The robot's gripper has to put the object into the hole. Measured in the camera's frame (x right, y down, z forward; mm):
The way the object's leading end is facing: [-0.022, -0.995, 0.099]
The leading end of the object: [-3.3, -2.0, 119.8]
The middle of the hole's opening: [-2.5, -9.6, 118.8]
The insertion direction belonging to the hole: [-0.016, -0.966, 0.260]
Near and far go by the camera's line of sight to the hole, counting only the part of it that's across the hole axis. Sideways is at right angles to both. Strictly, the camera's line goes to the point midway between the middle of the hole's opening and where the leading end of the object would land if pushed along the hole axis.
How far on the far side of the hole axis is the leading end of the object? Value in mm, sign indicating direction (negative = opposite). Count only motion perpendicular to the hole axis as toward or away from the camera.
2.9

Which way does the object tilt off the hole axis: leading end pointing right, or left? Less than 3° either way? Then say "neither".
neither

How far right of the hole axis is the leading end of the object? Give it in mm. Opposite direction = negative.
-0.9

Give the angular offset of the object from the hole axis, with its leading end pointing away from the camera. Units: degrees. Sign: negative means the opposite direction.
-9.4
